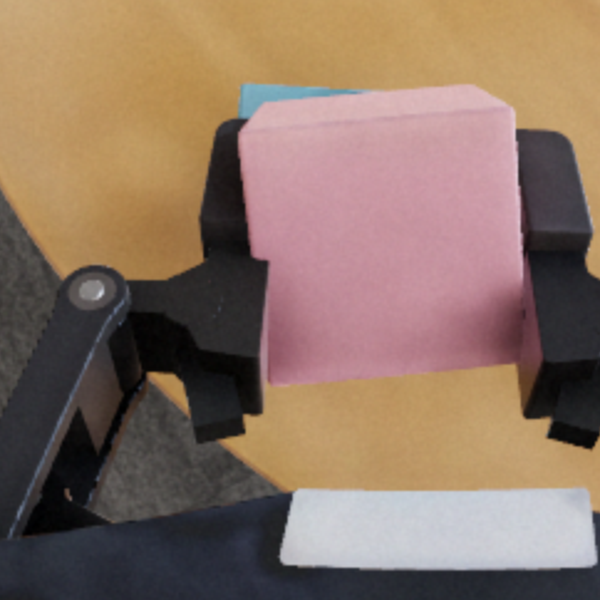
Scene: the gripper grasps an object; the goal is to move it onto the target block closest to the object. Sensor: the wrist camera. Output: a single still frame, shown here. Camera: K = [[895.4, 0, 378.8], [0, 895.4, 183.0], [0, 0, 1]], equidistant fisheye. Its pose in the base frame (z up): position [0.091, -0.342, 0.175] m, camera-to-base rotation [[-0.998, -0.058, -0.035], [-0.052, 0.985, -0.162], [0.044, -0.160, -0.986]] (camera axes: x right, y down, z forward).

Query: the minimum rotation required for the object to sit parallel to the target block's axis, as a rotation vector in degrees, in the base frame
[20, 1, 0]
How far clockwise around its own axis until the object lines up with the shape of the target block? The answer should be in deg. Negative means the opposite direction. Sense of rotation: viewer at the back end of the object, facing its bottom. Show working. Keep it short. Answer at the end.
Across its bottom, its midline runs from (272, 206) to (481, 187)
Matched to the target block, that would run from (271, 190) to (481, 202)
So it's rolled about 9° counterclockwise
So: 9
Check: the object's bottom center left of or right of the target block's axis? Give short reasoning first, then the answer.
Bottom at (377, 196), target block at (330, 183)
Gap along the axis ≈ 7.2 mm
Pushed straight on, it lands at (375, 203)
Its miss has a component of 44.8 px right
Scale that way ≈ 6.64 px/mm
Offset = 44.8 / 6.64 = 6.7 mm
So: right
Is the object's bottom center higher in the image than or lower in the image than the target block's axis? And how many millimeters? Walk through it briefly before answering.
Bottom at (377, 196), target block at (330, 183)
Gap along the axis ≈ 7.2 mm
Pushed straight on, it lands at (375, 203)
Its miss has a component of 19.9 px down in the image
Scale that way ≈ 6.57 px/mm
Offset = 19.9 / 6.57 = 3.0 mm
So: lower, 3.0 mm
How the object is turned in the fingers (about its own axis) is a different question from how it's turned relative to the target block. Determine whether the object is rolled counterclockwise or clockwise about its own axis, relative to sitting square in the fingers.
counterclockwise
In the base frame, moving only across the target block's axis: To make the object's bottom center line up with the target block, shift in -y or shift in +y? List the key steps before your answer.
Move right ≈ -6.7 mm, along [-1.00, -0.05, 0.00]
Move down in the image ≈ -3.0 mm, along [-0.05, 1.00, 0.00]
y: -6.7 × -0.05 + -3.0 × 1.0 = -2.7 mm
So: -y
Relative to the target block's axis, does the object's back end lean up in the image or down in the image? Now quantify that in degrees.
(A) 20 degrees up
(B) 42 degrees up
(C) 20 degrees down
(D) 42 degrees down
C
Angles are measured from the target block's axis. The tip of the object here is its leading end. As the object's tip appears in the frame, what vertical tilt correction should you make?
Tip tilted down
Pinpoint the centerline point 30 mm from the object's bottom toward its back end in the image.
(387, 252)
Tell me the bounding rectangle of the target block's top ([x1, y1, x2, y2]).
[223, 81, 434, 290]
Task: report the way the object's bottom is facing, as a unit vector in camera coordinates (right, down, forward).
[-0.04, -0.19, 0.98]
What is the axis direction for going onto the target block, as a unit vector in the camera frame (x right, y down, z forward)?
[-0.04, 0.16, 0.99]
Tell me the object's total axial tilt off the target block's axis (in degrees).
20 degrees
